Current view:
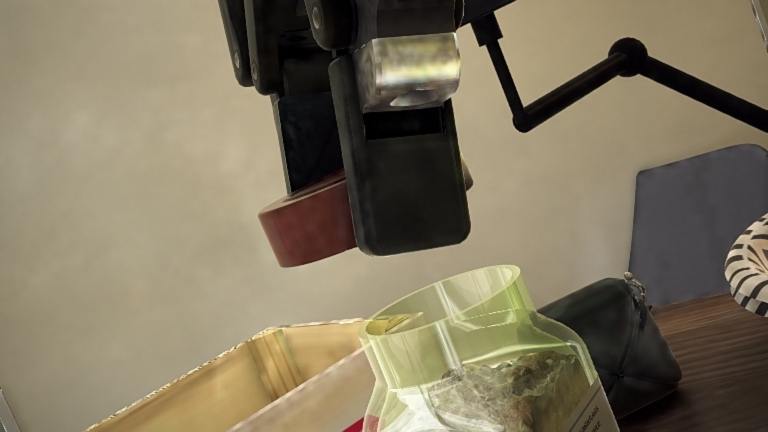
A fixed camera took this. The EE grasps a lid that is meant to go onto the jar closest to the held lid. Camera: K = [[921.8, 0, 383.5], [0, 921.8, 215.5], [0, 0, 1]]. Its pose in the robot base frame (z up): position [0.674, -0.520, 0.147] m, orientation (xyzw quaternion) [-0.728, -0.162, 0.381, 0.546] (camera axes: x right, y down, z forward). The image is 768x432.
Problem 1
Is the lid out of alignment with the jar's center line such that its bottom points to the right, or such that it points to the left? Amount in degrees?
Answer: 1° right
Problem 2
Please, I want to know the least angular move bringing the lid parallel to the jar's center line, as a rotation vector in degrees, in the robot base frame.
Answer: [-1, 0, 0]
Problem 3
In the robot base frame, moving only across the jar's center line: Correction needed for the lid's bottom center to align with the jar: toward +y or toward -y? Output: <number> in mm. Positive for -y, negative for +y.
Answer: -5.7
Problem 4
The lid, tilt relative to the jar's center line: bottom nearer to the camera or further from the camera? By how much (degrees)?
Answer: 0°
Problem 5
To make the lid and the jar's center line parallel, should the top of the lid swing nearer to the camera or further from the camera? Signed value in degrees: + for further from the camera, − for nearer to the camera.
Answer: 0
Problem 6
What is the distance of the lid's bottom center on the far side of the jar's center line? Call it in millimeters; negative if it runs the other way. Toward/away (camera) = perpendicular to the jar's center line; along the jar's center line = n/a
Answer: -2.0
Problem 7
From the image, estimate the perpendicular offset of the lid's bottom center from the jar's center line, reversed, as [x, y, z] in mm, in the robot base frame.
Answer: [2.7, 5.7, 0.0]
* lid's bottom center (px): (376, 223)
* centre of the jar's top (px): (437, 300)
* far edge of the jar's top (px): (430, 284)
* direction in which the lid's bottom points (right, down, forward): [0.39, 0.91, 0.12]
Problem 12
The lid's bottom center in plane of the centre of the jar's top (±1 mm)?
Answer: no
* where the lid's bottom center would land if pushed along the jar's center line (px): (413, 312)
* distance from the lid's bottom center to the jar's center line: 6.3 mm
